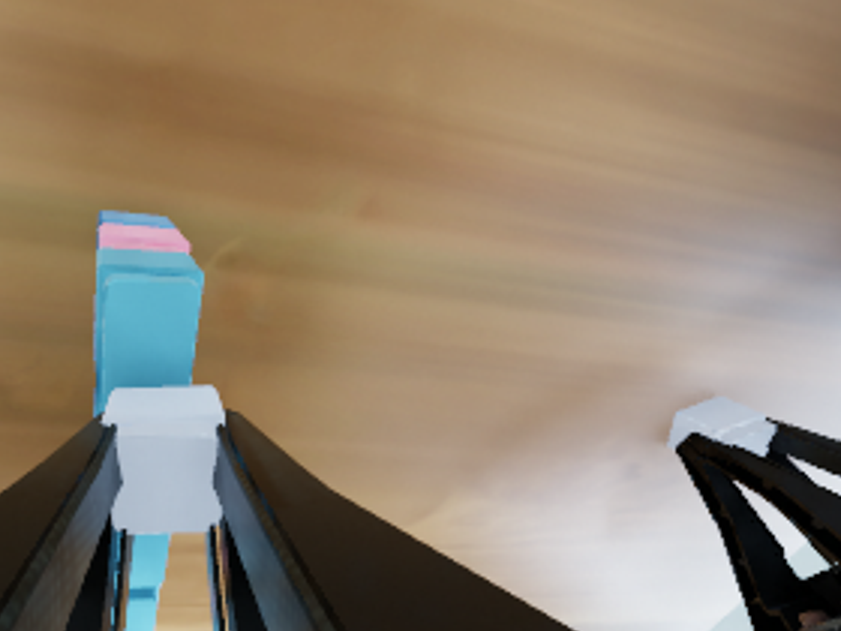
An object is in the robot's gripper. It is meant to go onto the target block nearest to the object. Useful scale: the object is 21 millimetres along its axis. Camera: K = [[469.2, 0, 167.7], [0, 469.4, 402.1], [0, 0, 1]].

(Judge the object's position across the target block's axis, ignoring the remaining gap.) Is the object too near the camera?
No

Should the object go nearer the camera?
Yes

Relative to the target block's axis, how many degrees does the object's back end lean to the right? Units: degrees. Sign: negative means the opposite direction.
-5

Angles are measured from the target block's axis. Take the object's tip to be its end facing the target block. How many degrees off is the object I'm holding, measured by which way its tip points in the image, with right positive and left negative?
5°

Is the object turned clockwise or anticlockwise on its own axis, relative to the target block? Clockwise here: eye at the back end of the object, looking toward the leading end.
Anticlockwise

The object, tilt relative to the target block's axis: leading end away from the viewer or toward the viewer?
Away

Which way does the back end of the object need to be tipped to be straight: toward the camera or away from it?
The back end needs to be tipped away from the camera.
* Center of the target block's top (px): (147, 377)
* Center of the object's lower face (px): (164, 434)
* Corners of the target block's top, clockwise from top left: (104, 278), (203, 283), (182, 455), (100, 455)
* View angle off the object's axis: 23 degrees
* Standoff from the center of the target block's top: 5.0 mm
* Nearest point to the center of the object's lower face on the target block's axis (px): (150, 388)
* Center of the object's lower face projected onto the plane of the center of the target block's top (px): (161, 421)
